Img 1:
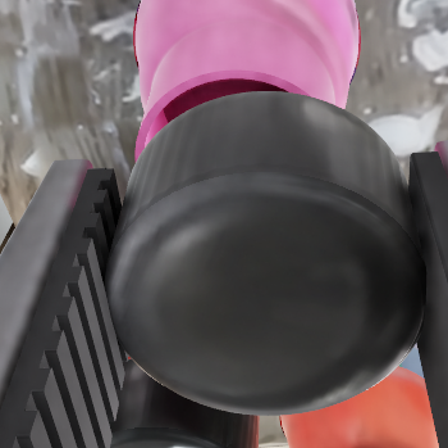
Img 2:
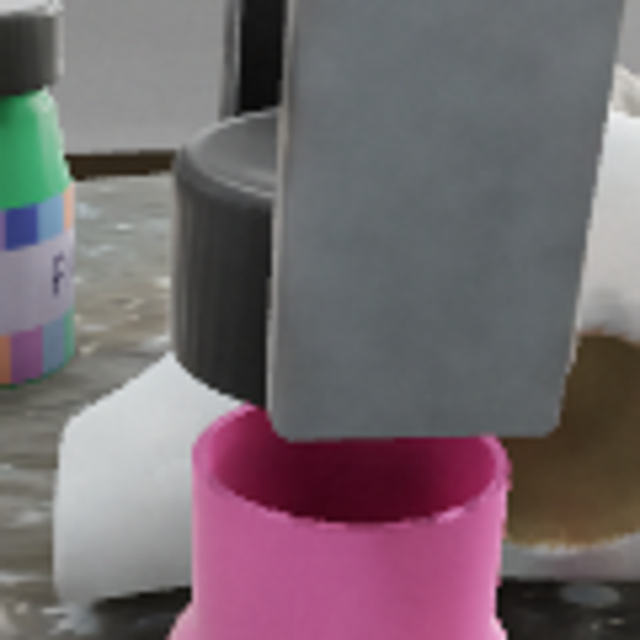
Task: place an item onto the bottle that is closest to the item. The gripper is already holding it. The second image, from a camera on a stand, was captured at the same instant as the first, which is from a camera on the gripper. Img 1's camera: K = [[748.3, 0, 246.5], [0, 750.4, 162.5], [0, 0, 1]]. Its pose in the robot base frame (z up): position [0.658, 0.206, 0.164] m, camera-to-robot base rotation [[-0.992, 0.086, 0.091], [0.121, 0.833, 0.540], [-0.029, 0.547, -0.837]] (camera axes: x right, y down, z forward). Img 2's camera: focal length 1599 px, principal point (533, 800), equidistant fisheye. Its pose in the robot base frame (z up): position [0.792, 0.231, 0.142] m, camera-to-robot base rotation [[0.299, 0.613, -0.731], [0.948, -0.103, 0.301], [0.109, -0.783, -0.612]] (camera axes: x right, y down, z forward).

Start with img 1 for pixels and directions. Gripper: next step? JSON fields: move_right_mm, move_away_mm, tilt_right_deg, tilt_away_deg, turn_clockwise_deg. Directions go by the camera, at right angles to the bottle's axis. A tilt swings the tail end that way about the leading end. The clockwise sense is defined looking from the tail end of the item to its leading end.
{"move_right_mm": -4.0, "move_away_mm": -1.5, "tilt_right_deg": 0, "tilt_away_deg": 0, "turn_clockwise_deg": 0}
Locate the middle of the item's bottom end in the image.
(267, 215)
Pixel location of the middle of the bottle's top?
(238, 163)
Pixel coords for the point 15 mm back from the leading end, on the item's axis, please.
(265, 298)
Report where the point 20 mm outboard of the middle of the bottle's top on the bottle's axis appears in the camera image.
(231, 260)
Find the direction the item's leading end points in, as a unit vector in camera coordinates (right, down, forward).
[0.03, -0.54, 0.84]
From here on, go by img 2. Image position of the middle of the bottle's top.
(351, 454)
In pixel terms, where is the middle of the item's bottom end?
(372, 340)
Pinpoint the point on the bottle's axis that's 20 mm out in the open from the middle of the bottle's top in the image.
(365, 239)
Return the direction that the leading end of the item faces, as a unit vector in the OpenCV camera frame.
[-0.10, 0.78, 0.62]
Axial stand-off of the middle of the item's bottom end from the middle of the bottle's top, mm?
9 mm
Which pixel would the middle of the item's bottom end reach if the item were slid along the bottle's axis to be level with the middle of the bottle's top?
(365, 435)
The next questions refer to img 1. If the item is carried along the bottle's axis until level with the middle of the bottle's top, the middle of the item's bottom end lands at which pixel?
(267, 174)
